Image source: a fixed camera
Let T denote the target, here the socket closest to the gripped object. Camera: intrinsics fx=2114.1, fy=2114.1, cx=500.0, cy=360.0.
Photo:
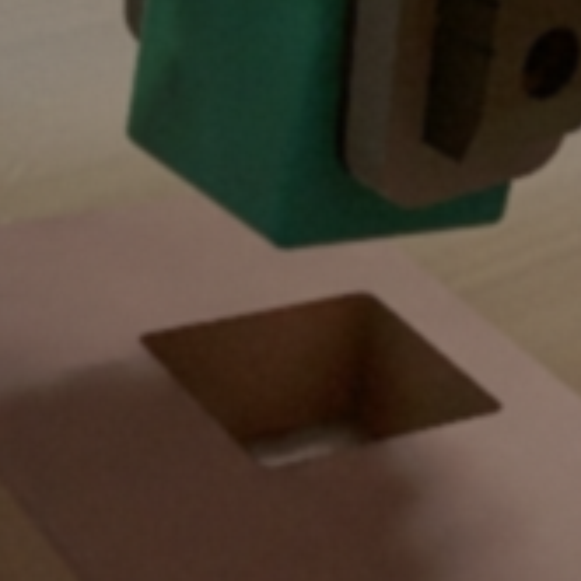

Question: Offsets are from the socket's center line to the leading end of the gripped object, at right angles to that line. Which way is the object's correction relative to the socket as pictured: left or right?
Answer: Right

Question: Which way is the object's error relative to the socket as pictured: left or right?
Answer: Left

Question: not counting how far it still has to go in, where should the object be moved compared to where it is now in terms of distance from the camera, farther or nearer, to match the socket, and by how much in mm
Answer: farther, 4 mm

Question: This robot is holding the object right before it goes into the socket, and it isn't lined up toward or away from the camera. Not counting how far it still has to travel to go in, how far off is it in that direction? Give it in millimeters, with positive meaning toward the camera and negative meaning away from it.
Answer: +4 mm

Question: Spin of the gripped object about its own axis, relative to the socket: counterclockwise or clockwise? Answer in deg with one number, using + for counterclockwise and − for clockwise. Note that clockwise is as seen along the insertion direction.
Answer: 6.2

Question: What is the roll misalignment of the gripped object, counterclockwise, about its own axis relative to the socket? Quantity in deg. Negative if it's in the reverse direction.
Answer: 6.2

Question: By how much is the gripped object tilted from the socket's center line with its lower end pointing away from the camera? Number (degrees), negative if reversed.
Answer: -3.6

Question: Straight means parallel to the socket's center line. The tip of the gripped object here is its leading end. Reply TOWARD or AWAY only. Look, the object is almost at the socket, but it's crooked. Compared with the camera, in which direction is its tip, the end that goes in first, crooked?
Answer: TOWARD

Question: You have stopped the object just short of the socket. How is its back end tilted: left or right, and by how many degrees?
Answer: Right, 5.6°

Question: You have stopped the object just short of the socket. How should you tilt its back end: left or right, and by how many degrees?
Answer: Left, 5.6°

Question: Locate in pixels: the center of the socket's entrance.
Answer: [319, 372]

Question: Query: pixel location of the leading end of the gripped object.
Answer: [313, 184]

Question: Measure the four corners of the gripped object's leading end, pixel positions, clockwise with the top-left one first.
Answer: [117, 140], [343, 123], [508, 229], [278, 257]

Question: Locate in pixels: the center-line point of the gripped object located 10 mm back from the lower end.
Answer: [332, 85]

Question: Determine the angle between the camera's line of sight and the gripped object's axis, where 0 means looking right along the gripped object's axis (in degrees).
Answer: 69.0°

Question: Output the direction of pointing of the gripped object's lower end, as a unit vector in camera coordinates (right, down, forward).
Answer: [-0.21, 0.88, 0.42]

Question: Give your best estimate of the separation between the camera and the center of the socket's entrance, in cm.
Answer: 21.5 cm

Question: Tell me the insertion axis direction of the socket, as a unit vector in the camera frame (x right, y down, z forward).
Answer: [-0.12, 0.87, 0.48]

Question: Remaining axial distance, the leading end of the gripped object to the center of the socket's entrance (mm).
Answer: 23 mm

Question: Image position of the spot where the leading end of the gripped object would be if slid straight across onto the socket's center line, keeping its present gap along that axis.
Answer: [337, 167]

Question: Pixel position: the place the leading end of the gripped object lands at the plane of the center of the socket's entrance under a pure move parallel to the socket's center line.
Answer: [295, 392]
